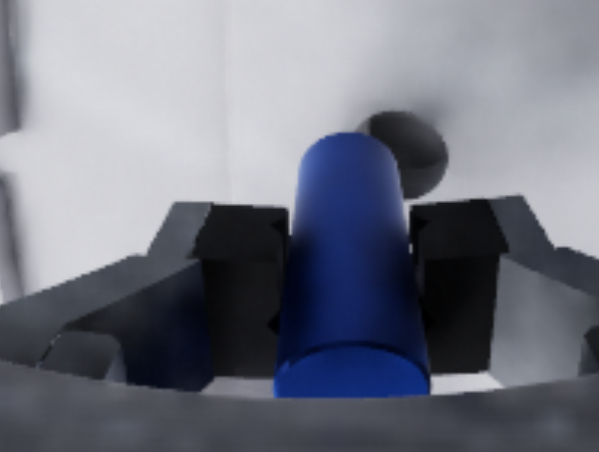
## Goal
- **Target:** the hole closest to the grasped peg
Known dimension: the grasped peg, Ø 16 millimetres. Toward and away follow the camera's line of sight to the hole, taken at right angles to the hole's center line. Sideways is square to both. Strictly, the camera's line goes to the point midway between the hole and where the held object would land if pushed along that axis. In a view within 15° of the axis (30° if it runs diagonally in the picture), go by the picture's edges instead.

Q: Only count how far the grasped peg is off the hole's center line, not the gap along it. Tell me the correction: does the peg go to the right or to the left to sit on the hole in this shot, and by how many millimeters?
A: To the right, 5.6 millimeters

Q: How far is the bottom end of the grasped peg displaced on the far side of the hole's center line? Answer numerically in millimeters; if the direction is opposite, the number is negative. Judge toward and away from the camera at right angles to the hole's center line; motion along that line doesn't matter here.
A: 3.9

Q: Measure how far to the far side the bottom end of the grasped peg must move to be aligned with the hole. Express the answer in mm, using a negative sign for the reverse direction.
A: -3.9

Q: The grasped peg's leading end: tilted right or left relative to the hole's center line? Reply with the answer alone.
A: Left

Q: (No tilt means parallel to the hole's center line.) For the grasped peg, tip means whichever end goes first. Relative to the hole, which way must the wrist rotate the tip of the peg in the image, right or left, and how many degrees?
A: Right, 17 degrees

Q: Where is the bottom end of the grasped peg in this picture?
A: (348, 173)

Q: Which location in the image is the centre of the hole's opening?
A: (397, 156)

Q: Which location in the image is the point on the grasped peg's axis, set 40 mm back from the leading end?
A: (351, 339)

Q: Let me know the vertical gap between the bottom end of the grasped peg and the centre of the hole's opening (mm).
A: 6.5 mm

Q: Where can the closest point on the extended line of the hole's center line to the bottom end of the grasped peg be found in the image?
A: (389, 172)

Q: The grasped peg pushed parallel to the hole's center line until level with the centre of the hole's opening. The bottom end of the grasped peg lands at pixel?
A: (358, 158)

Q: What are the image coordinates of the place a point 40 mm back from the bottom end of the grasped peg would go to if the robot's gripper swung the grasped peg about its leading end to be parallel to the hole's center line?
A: (250, 307)

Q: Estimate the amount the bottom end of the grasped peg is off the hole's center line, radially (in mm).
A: 6.9 mm
